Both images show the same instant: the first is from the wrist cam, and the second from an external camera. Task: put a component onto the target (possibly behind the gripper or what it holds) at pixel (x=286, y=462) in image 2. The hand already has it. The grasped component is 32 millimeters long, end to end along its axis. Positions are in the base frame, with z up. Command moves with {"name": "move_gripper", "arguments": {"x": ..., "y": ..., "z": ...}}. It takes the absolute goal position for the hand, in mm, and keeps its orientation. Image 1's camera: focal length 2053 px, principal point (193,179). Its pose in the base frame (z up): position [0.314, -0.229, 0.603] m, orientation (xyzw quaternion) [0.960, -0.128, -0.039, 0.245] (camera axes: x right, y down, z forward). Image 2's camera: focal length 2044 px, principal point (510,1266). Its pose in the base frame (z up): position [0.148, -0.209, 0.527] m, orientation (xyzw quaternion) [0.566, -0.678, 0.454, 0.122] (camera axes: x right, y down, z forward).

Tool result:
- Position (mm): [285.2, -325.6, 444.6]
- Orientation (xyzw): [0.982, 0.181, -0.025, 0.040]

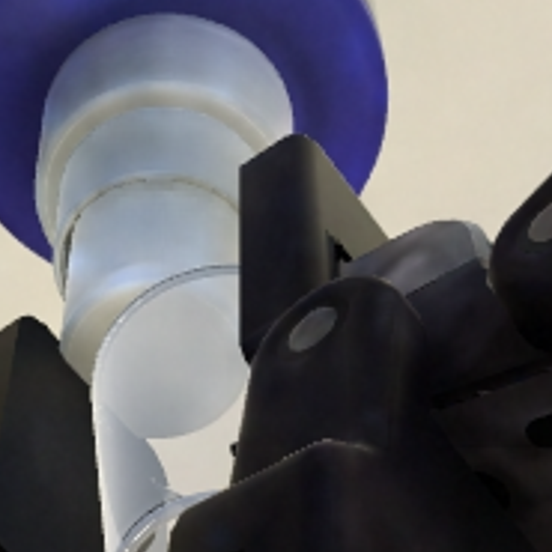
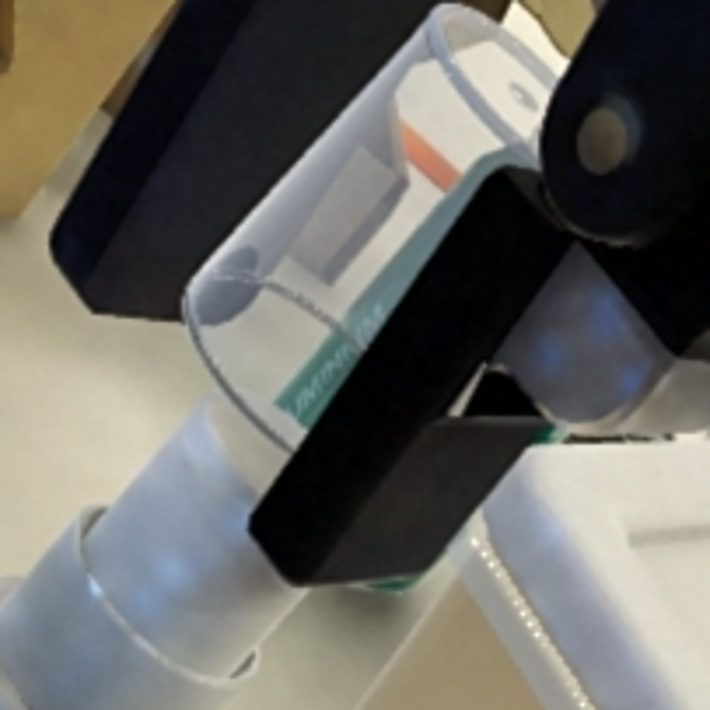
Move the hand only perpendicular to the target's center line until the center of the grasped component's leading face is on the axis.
{"name": "move_gripper", "arguments": {"x": 278.2, "y": -323.3, "z": 444.6}}
